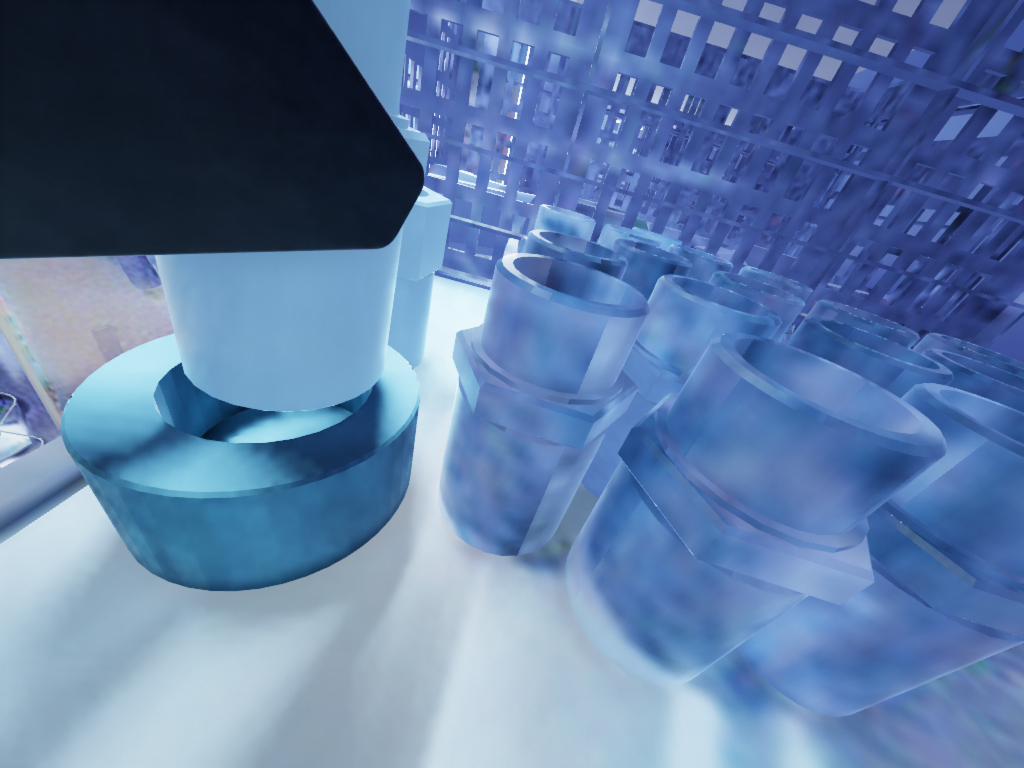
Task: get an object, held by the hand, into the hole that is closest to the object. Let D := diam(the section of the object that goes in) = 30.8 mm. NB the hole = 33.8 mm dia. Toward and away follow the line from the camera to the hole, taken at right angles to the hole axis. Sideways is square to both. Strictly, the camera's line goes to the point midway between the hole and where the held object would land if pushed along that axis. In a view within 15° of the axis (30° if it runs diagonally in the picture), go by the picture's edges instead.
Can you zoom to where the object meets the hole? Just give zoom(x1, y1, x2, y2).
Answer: zoom(110, 150, 560, 600)
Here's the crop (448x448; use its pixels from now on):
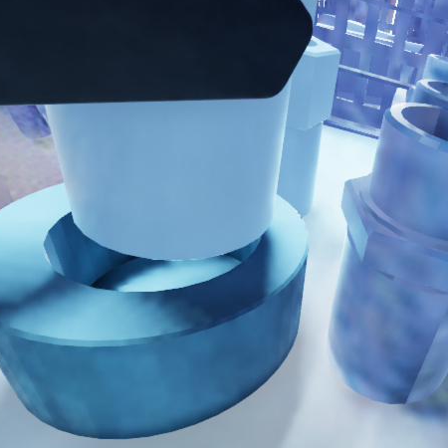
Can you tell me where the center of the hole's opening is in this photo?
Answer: (166, 229)
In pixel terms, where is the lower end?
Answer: (185, 207)
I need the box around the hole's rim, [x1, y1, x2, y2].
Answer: [43, 186, 261, 291]
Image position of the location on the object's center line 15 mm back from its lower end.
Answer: (182, 131)
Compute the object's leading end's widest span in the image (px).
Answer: 199 px
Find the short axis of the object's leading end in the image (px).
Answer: 97 px
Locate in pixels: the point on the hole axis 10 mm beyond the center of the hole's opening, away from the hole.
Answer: (160, 183)
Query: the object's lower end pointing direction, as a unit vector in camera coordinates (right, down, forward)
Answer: [-0.31, 0.78, 0.54]
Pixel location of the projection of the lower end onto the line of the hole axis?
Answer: (163, 204)
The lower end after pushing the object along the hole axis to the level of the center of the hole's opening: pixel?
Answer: (187, 231)
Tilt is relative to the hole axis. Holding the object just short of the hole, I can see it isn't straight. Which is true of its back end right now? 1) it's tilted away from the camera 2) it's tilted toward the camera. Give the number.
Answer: 2
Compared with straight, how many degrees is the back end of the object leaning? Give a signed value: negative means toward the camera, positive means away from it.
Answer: -4°
